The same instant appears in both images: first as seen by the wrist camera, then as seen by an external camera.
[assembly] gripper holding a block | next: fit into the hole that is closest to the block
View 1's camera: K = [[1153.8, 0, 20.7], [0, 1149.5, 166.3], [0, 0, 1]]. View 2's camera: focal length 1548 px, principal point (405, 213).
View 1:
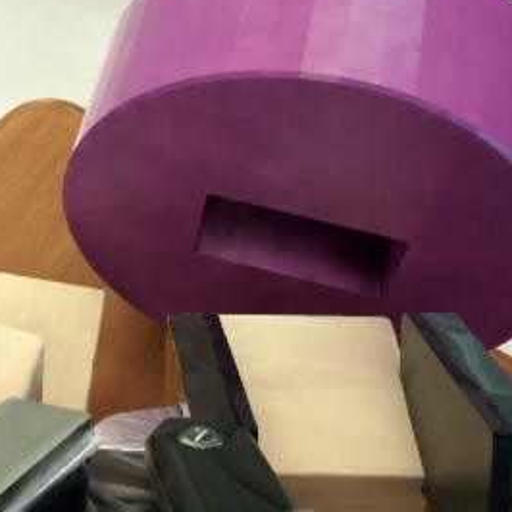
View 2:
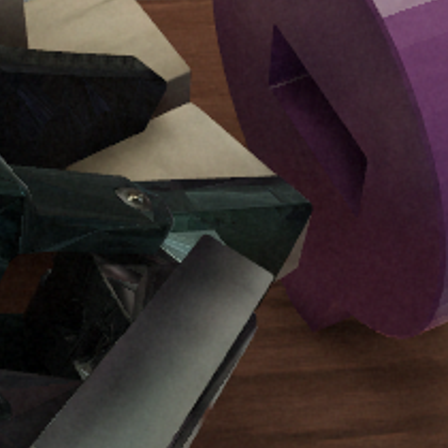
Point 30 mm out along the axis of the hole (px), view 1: (267, 411)
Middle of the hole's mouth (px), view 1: (296, 247)
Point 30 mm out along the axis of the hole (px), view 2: (147, 182)
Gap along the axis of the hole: 13.4 mm
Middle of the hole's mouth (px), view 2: (315, 120)
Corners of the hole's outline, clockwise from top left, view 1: (207, 193), (411, 242), (382, 299), (192, 251)
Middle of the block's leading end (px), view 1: (286, 343)
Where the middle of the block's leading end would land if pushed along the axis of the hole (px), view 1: (298, 275)
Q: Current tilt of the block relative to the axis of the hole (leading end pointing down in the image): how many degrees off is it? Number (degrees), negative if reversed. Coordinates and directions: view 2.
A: -6
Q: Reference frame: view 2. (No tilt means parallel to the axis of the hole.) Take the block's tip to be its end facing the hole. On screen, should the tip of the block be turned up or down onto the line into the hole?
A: down
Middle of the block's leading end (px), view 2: (245, 183)
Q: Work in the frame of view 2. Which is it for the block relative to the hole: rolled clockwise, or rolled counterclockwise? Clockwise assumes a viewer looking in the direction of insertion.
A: Counterclockwise
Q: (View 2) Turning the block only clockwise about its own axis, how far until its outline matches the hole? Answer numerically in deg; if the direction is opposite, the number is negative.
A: 4
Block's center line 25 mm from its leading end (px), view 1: (311, 480)
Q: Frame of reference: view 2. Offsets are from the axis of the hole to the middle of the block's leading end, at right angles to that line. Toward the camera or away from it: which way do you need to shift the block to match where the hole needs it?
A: Toward
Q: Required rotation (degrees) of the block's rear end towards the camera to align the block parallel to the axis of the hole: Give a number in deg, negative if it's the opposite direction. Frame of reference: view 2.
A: -17
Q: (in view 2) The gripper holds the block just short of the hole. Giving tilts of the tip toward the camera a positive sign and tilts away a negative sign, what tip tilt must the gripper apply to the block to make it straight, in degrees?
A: +17°
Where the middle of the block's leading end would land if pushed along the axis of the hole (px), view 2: (317, 156)
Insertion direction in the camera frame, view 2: [0.85, -0.35, 0.39]
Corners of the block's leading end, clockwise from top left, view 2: (191, 99), (316, 206), (300, 268), (181, 162)
